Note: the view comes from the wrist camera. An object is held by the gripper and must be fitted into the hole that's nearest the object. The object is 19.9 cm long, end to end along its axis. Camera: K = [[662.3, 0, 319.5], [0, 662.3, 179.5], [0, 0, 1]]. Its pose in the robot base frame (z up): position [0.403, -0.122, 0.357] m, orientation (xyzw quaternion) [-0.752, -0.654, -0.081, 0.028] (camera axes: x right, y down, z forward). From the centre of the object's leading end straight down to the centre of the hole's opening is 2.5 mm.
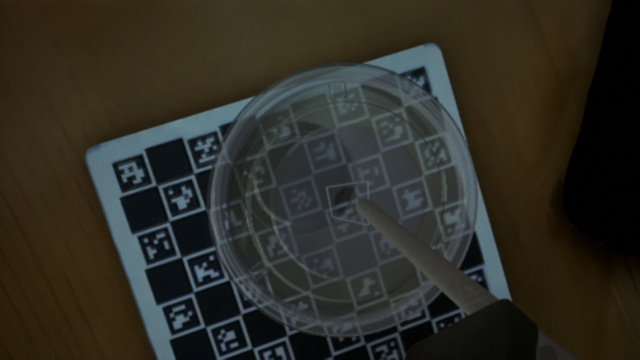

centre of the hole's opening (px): (353, 202)
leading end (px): (364, 206)
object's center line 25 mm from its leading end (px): (377, 218)
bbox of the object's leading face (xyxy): [356, 198, 372, 214]
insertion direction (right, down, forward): [-0.16, -0.06, 0.99]
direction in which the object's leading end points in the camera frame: [-0.11, -0.11, 0.99]
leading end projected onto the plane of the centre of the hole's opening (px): (362, 205)

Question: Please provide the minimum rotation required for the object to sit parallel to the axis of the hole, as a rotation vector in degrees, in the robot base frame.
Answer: [-3, -2, 0]

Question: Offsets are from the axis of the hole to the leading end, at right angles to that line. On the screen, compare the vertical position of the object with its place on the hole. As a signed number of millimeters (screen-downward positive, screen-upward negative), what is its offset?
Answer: +1 mm

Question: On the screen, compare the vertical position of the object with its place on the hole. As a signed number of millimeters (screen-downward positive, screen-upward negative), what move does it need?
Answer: -1 mm

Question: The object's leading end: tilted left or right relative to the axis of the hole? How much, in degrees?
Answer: 3° right

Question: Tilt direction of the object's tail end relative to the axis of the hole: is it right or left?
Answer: left

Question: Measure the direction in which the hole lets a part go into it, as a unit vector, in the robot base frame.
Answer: [0.00, 0.00, -1.00]

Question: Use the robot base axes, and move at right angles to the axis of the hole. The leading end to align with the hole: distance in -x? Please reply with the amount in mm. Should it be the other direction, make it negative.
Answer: 2

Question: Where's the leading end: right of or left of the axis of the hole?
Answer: right

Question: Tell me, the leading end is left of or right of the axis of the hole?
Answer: right

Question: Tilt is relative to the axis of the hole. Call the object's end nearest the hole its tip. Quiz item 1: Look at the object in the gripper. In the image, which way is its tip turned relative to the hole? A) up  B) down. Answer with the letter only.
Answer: A
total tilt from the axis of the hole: 4°
